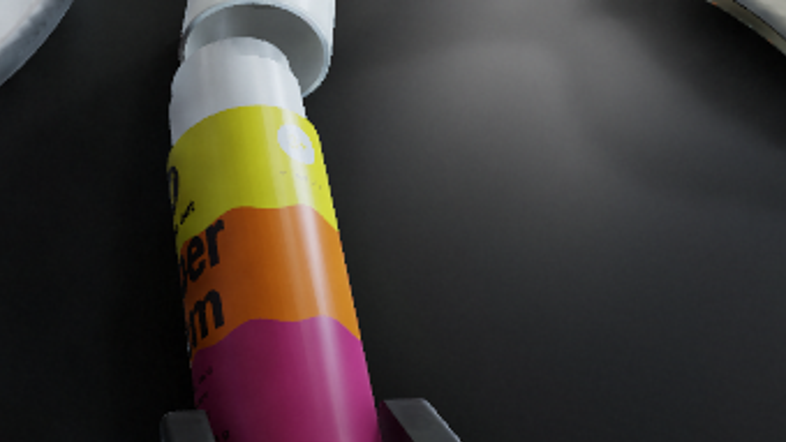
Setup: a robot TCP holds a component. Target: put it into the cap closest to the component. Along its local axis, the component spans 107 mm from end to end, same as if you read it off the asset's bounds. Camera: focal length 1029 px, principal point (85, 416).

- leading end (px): (230, 81)
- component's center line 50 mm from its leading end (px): (263, 286)
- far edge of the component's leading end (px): (225, 123)
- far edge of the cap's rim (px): (245, 106)
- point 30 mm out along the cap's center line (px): (236, 176)
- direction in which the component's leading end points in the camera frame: [-0.06, -0.89, 0.46]
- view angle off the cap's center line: 45°
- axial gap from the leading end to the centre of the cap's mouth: 4 mm
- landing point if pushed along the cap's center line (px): (232, 65)
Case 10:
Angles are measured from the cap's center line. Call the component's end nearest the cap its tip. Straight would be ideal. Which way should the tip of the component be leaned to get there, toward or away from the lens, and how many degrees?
Toward the lens, 2°
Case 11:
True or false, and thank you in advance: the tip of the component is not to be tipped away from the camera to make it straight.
True
